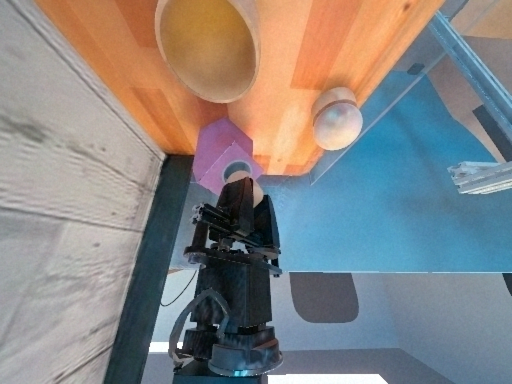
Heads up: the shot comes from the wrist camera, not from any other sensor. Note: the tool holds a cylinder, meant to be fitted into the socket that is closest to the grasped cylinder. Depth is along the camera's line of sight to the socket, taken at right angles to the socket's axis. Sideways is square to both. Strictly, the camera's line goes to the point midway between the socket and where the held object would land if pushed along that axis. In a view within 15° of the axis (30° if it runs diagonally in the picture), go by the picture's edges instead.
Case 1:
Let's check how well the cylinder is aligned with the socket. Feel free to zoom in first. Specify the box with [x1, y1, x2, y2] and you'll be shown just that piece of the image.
[200, 140, 300, 240]
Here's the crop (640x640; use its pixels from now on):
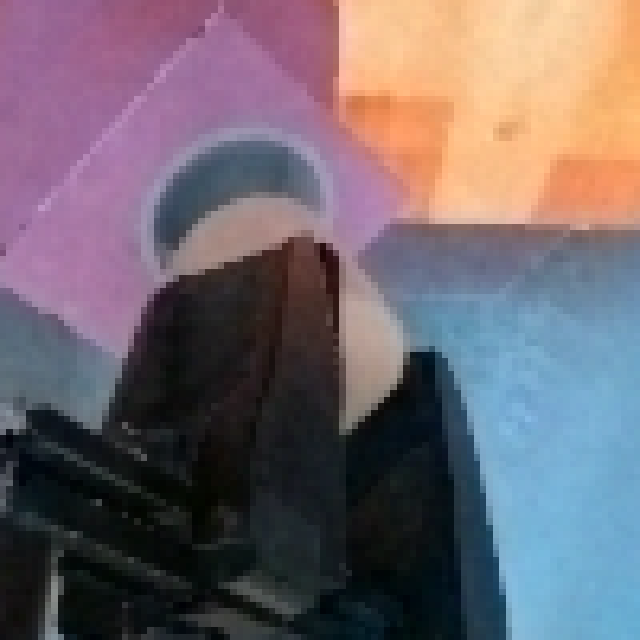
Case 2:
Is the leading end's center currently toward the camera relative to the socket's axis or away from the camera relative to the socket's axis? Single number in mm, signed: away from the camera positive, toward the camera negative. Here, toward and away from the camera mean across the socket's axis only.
6.1
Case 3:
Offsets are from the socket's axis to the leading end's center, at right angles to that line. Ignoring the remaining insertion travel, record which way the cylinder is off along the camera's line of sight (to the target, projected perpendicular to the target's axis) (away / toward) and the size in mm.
Away, 6.1 mm
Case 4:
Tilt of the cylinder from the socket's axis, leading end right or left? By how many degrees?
Right, 1°
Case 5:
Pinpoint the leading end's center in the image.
(252, 273)
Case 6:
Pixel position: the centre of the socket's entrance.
(241, 222)
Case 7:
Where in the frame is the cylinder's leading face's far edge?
(291, 326)
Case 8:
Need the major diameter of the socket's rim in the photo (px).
180 px
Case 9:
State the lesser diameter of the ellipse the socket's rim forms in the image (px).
151 px
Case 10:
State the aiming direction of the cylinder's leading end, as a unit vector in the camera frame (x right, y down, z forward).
[-0.41, -0.56, 0.72]
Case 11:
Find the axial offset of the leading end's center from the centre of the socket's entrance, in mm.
5.0 mm
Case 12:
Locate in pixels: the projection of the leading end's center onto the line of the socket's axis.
(251, 237)
